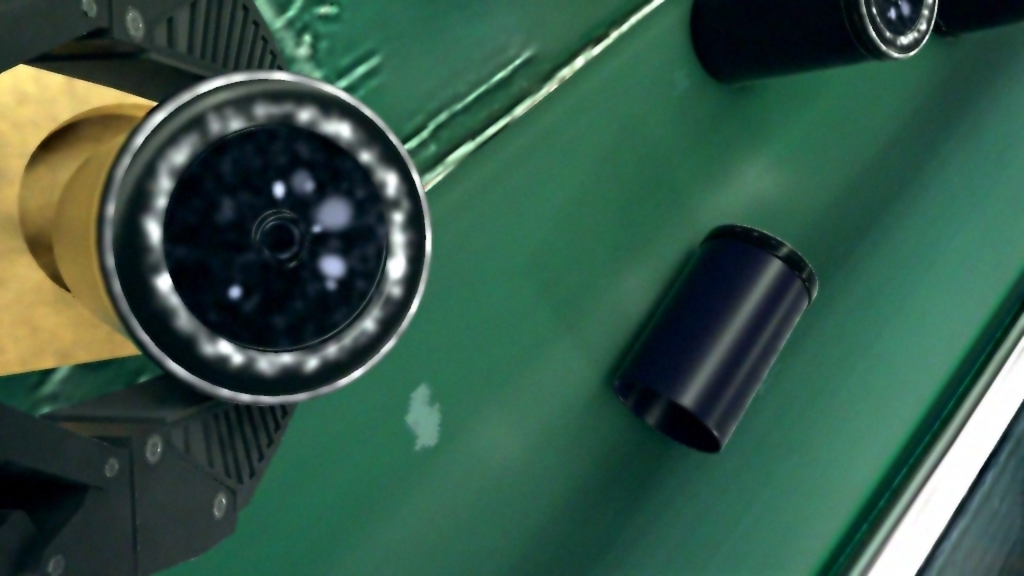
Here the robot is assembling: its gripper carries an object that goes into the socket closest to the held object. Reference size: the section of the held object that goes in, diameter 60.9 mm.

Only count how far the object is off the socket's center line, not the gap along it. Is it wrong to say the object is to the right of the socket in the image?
No

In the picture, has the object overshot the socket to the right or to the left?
It has overshot to the right.

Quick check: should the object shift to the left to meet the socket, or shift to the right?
It should shift to the left.

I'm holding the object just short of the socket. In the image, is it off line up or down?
down

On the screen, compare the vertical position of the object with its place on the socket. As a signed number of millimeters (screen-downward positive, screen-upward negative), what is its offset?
+7.9 mm
